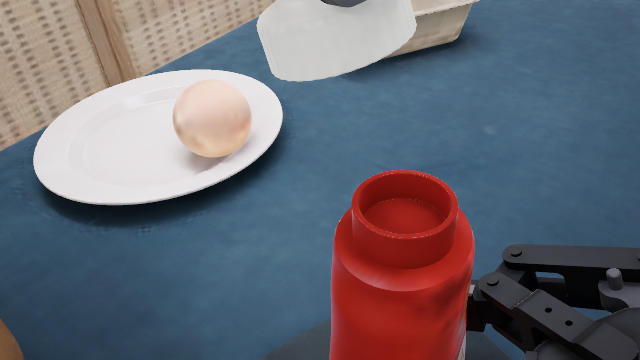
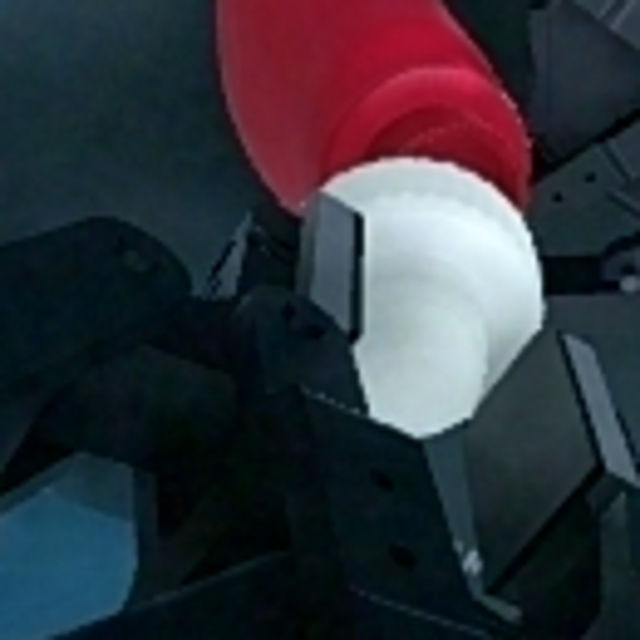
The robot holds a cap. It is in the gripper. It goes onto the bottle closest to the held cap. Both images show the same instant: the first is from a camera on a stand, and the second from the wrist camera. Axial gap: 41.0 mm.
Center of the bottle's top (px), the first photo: (404, 201)
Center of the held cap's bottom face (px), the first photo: (342, 46)
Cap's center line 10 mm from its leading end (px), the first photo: (331, 9)
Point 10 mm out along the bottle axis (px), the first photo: (405, 173)
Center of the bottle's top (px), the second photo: (451, 203)
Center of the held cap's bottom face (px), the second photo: (406, 279)
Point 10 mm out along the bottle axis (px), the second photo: (469, 224)
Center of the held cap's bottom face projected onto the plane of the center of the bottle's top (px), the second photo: (341, 182)
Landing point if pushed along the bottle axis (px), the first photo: (347, 172)
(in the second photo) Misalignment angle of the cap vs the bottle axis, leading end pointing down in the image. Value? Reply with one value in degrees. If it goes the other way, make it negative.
-1
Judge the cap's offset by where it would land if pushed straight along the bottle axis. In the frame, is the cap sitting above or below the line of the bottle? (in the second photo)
Above
